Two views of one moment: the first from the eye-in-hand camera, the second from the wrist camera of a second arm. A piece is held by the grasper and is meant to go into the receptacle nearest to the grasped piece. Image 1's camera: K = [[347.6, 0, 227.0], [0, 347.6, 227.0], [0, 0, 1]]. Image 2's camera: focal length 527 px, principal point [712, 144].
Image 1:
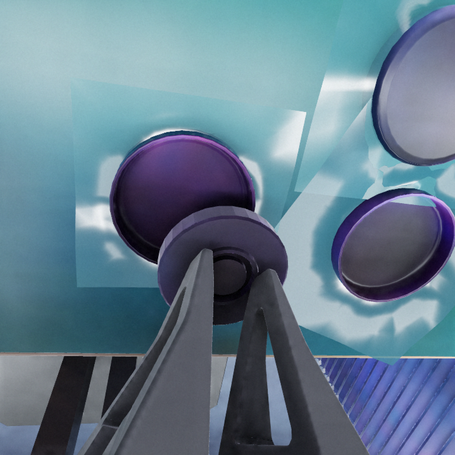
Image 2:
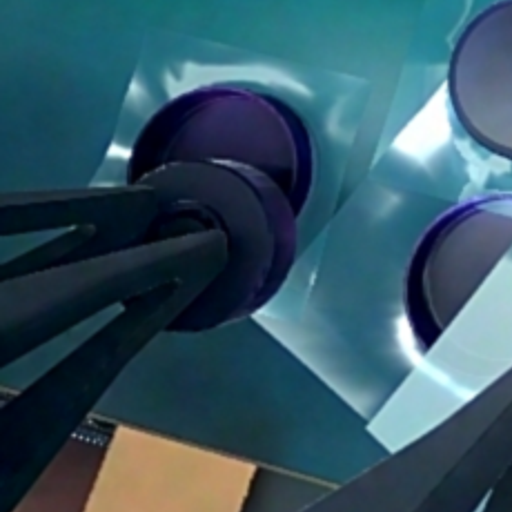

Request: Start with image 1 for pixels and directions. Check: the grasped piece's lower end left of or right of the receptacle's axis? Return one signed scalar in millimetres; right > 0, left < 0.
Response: +11
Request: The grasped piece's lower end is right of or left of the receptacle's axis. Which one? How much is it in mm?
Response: 11 mm right
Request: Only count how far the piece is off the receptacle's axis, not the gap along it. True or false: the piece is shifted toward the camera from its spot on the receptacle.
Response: False
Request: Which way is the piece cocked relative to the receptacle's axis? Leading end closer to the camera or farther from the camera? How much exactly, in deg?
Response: 1 degree closer
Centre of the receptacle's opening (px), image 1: [185, 208]
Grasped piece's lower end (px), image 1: [220, 260]
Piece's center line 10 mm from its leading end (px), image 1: [224, 273]
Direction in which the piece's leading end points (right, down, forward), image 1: [-0.16, -0.46, 0.88]
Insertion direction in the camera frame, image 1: [-0.15, -0.44, 0.88]
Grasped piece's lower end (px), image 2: [221, 241]
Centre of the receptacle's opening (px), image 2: [211, 170]
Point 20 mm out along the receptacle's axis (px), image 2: [151, 167]
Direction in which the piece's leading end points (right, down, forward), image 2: [0.01, 0.08, 1.00]
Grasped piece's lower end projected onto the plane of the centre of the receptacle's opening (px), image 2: [239, 240]
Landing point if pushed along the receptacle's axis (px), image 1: [218, 253]
